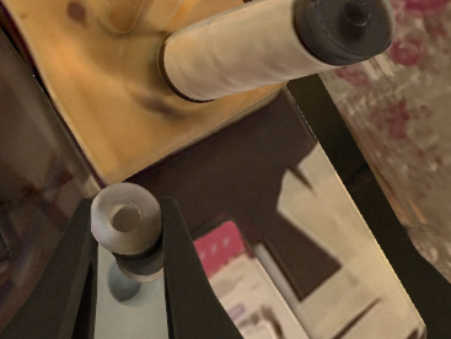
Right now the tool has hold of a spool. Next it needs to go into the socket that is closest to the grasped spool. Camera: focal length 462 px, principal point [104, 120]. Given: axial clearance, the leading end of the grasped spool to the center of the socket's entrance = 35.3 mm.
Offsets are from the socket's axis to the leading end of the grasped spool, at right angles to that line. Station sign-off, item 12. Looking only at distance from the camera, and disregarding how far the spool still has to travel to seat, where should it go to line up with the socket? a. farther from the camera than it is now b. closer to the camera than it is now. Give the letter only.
a

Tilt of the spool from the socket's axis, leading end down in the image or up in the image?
down

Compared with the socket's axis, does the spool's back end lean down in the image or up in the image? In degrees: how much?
6° up

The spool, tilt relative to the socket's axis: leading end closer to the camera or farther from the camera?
farther

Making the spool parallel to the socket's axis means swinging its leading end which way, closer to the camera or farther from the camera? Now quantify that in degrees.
23° closer
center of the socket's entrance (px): [134, 278]
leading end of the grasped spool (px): [143, 254]
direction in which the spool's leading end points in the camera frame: [0.16, 0.40, 0.90]
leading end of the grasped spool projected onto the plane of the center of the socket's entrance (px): [119, 256]
